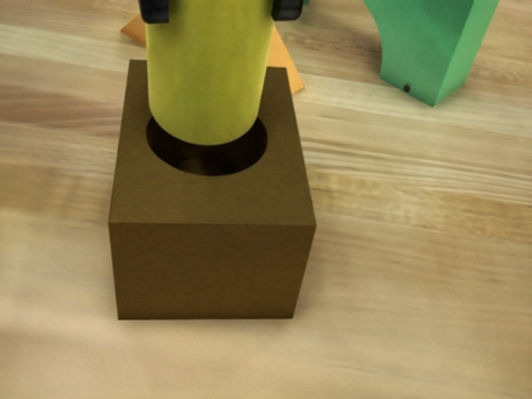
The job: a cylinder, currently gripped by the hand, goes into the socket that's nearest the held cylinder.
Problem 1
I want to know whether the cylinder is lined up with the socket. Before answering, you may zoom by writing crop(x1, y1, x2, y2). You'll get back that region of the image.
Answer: crop(20, 0, 340, 320)
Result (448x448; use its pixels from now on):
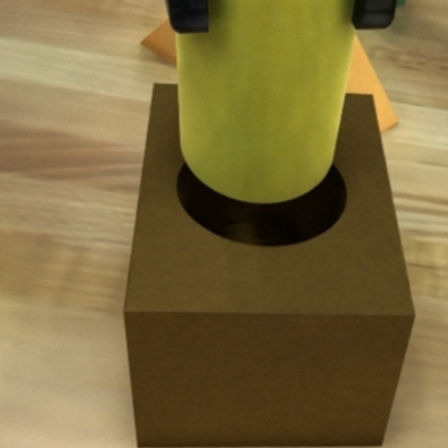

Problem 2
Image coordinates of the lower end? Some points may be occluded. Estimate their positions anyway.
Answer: (258, 143)

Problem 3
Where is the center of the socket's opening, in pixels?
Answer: (263, 187)

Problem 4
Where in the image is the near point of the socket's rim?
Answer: (259, 246)

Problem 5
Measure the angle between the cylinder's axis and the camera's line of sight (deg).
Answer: 43°

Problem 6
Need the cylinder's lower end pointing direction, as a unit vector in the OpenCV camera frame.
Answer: [-0.14, 0.55, 0.82]

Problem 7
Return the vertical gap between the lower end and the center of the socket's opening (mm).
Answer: 5.3 mm

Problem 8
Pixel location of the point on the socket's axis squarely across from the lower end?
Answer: (264, 170)

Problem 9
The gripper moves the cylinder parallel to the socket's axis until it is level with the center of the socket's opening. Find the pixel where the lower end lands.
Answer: (257, 160)

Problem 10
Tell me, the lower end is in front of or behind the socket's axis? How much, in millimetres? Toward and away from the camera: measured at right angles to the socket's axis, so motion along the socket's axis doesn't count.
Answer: Behind, 10.5 mm

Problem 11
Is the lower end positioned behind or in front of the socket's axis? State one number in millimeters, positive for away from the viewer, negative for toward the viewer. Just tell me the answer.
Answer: 10.5

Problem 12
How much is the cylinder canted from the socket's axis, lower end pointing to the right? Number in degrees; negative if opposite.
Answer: -1

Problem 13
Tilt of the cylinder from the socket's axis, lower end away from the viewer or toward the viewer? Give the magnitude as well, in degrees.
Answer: Away, 11°

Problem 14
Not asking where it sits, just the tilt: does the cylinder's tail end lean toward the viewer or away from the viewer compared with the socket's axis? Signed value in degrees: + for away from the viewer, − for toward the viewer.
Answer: -11

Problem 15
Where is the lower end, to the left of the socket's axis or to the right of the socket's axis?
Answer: Left

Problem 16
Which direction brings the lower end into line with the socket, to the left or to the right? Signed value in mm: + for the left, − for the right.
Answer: -1.7
